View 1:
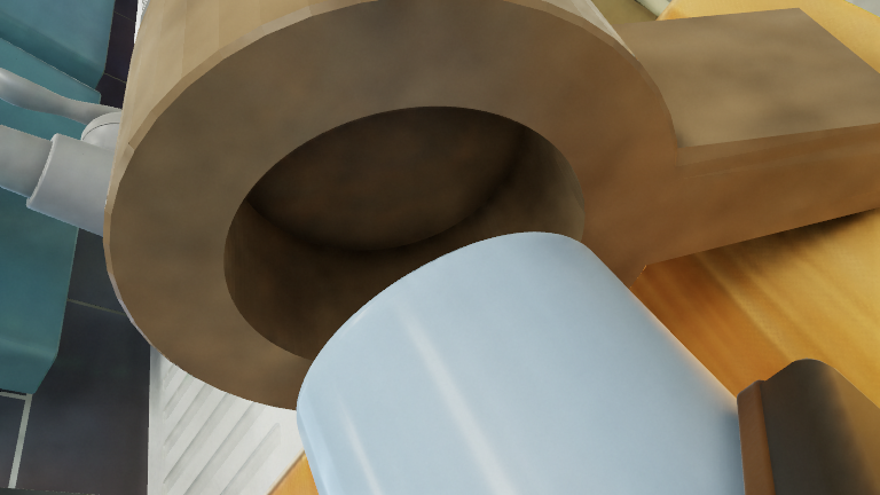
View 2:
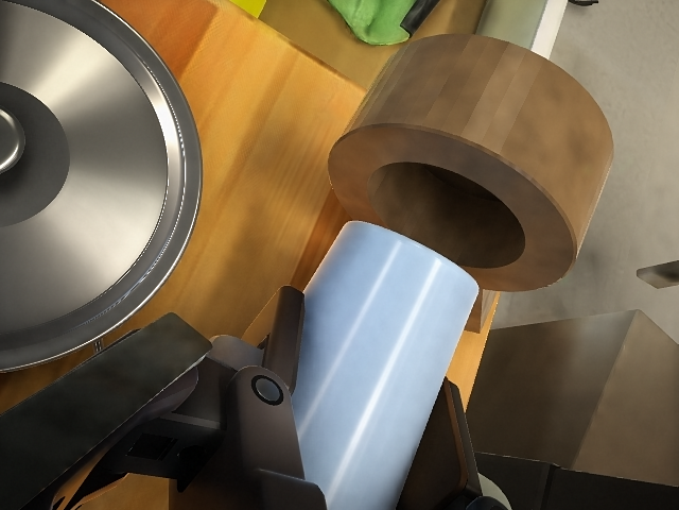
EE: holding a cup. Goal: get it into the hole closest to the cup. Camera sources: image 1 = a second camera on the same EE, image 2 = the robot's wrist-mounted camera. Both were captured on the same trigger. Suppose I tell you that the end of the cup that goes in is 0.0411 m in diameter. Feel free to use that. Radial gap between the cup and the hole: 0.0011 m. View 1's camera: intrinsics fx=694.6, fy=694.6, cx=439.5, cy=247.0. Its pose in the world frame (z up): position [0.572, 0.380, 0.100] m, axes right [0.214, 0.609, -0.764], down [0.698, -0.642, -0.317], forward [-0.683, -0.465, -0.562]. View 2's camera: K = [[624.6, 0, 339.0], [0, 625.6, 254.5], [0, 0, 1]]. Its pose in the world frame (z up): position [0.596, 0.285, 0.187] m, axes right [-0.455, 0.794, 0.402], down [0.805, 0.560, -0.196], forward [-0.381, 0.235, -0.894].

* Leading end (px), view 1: (452, 348)
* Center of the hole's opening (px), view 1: (412, 260)
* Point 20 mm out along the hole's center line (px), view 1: (449, 401)
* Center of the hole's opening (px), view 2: (442, 219)
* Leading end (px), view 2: (412, 254)
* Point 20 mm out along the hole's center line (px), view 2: (410, 283)
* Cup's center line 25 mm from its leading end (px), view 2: (368, 341)
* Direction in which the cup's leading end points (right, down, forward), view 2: [0.46, -0.88, 0.12]
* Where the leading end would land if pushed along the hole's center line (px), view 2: (429, 220)
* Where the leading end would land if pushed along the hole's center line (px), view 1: (432, 277)
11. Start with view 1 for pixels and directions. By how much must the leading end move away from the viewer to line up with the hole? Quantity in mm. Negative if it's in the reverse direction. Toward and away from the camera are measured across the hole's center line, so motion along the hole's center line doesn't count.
-4
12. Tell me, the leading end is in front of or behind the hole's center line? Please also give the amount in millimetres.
4 mm behind
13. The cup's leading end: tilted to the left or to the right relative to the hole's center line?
Left
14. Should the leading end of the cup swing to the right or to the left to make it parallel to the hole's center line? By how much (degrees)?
14° right
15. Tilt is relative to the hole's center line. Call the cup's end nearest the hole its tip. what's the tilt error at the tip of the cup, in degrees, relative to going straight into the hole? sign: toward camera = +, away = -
+7°
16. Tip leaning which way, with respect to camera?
Toward the camera.
